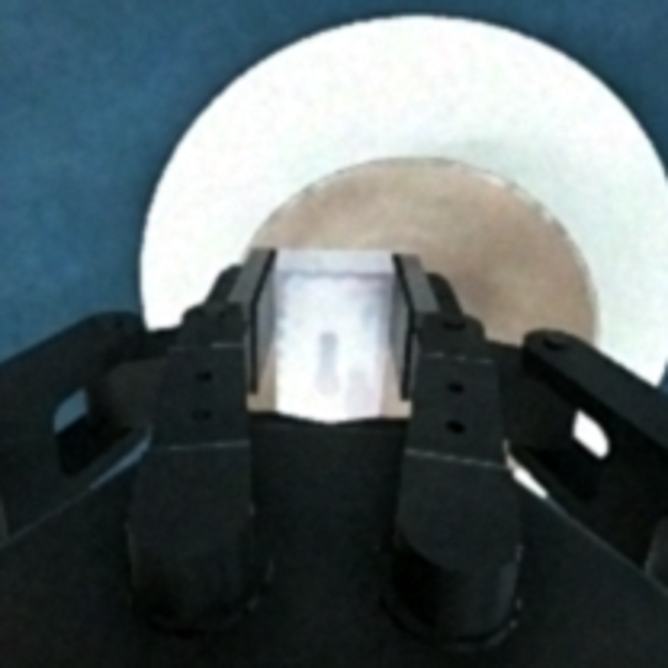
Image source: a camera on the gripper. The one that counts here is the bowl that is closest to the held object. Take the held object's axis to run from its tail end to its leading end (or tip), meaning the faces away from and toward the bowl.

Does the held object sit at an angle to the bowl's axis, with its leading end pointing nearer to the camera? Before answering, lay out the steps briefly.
Leading end at (331, 333)
10 mm back along its center line: (330, 355)
If it were straight, that would be at (330, 348)
The difference has a component of 8.0 px further from the camera
At about 3.32 px/mm, that's 8.0 / 3.32 = 2.4 mm
Its tail end leans asin(2.4 / 10) = 14° that way, so its leading end points nearer to the camera
Answer: yes
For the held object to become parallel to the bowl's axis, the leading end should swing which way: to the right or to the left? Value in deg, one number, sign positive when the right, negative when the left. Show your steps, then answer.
Leading end at (331, 333)
10 mm back along its center line: (330, 355)
If it were straight, that would be at (330, 348)
The difference has a component of 0.8 px to the left
At about 3.58 px/mm, that's 0.8 / 3.58 = 0.2 mm
Its tail end leans asin(0.2 / 10) = 1° that way, so its leading end points to the right
Answer: -1
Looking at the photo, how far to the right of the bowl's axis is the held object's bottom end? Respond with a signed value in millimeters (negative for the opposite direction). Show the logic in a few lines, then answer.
Leading end at (331, 333), bowl at (407, 346)
Gap along the axis ≈ 11.6 mm
Pushed straight in, it lands at (332, 318)
Its miss has a component of 72.7 px to the left
Scale that way ≈ 3.18 px/mm
Offset = 72.7 / 3.18 = 22.9 mm
Answer: -22.9
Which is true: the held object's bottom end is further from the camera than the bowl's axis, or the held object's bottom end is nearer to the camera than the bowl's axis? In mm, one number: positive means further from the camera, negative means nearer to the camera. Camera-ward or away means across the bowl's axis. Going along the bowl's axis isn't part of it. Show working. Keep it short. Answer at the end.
Leading end at (331, 333), bowl at (407, 346)
Gap along the axis ≈ 11.6 mm
Pushed straight in, it lands at (332, 318)
Its miss has a component of 33.8 px nearer to the camera
Scale that way ≈ 2.95 px/mm
Offset = 33.8 / 2.95 = 11.5 mm
Answer: -11.5
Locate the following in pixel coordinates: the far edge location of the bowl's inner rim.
(418, 503)
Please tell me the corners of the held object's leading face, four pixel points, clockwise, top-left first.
(277, 246), (391, 250), (377, 408), (279, 403)
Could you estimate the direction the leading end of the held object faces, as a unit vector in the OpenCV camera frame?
[0.04, -0.46, 0.89]
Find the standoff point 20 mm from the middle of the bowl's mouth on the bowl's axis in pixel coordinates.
(414, 377)
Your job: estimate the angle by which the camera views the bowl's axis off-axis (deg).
26 degrees
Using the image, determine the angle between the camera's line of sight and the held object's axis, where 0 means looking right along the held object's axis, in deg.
38 degrees
